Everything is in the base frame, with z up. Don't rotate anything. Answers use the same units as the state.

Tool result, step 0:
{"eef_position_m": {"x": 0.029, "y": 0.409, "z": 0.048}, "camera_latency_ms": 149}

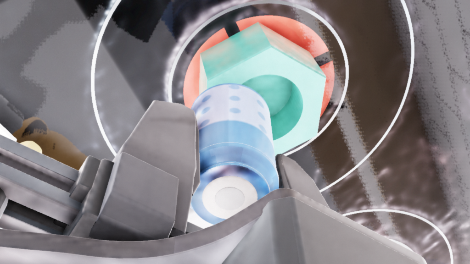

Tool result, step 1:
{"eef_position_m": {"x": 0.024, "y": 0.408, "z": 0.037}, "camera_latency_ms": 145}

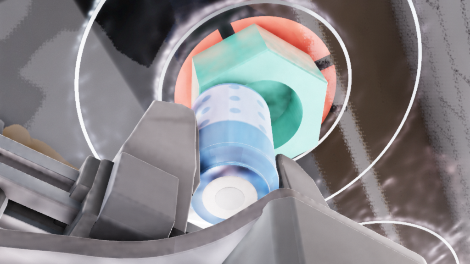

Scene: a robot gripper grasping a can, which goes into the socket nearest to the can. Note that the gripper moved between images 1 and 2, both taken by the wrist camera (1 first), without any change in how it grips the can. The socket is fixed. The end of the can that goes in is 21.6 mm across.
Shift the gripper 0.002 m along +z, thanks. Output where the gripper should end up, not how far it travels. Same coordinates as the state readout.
{"x": 0.024, "y": 0.408, "z": 0.039}

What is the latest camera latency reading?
145 ms

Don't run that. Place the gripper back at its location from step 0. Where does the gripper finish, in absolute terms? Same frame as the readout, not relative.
{"x": 0.029, "y": 0.409, "z": 0.048}
